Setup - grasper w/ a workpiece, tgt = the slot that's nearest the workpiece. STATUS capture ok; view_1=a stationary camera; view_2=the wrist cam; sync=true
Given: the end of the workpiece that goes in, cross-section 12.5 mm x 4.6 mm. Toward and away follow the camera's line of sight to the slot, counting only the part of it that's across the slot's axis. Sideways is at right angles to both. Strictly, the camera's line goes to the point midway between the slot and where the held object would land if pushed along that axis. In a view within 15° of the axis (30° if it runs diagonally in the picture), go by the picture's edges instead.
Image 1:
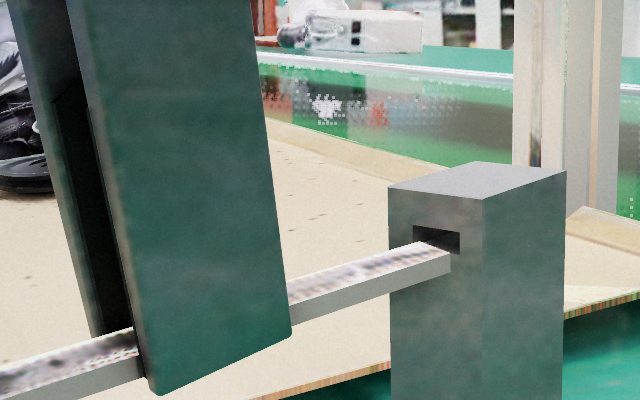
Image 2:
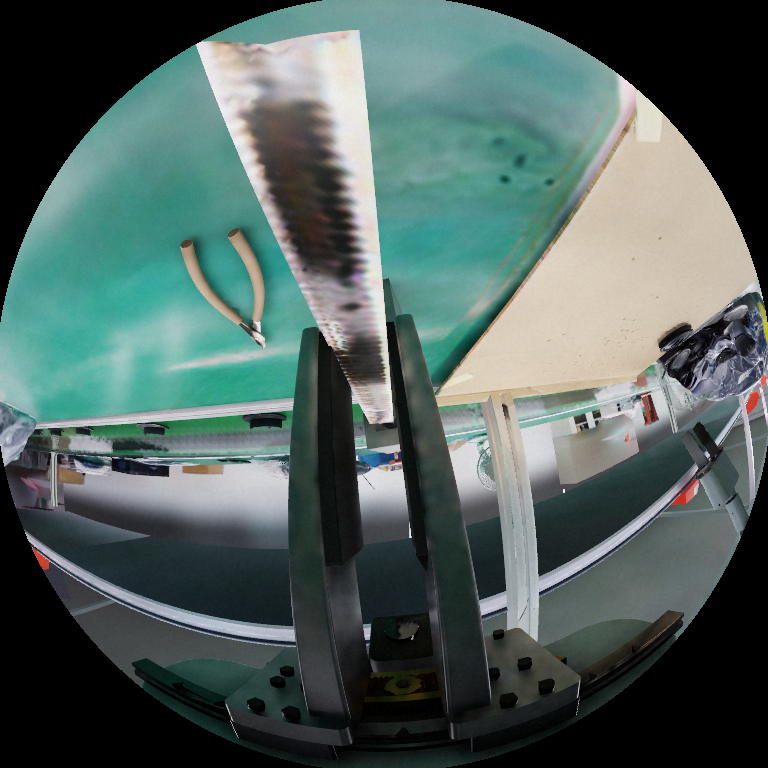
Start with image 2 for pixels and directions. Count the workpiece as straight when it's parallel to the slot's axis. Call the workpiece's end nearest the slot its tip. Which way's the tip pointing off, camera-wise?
Away from the camera.
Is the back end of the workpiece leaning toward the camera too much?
Yes
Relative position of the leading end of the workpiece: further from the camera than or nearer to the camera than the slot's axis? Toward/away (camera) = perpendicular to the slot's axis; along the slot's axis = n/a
further
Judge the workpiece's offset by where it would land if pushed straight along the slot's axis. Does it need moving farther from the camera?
No.
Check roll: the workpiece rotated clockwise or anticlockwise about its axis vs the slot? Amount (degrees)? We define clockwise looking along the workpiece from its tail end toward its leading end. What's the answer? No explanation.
1° clockwise
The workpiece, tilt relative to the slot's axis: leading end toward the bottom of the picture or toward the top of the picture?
down
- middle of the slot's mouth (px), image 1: [435, 239]
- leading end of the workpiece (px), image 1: [437, 255]
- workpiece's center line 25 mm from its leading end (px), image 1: [354, 281]
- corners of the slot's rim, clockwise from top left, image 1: [412, 224], [459, 232], [459, 254], [412, 246]
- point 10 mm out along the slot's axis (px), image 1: [411, 248]
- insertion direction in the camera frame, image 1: [0.65, -0.18, 0.74]
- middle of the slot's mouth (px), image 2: [387, 424]
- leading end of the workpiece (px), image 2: [381, 418]
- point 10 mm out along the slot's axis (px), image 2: [382, 421]
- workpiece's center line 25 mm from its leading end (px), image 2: [377, 404]
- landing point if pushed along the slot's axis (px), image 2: [382, 419]
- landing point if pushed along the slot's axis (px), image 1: [443, 253]
